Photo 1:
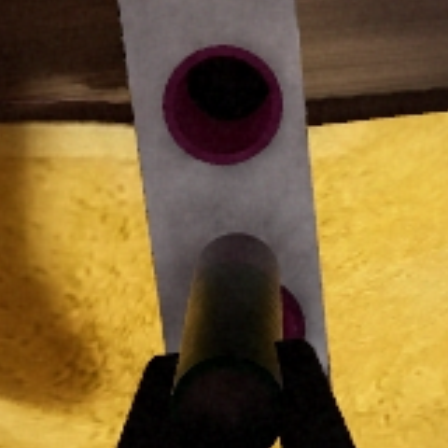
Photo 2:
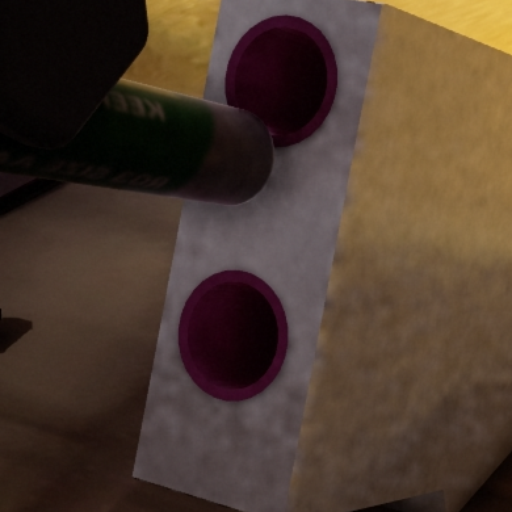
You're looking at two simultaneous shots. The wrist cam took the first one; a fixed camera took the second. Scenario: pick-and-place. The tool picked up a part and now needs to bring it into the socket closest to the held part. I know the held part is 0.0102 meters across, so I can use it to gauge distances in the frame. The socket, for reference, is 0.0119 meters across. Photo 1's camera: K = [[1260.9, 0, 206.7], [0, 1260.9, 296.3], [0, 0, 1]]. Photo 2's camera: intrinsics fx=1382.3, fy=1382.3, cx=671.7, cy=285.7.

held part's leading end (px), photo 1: (237, 272)
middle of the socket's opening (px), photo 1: (248, 329)
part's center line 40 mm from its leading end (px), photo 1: (228, 400)
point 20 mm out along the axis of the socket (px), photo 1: (245, 385)
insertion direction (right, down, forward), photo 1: [0.04, -0.29, 0.96]
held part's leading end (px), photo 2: (236, 158)
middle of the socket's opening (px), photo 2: (280, 81)
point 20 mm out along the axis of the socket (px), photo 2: (154, 47)
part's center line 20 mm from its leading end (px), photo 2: (100, 130)
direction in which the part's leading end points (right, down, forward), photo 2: [0.33, 0.04, 0.94]
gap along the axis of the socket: 5.3 mm
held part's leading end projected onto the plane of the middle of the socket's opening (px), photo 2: (266, 163)
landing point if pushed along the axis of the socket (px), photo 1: (238, 260)
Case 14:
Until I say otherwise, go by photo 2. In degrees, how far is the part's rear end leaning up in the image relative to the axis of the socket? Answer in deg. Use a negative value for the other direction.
1
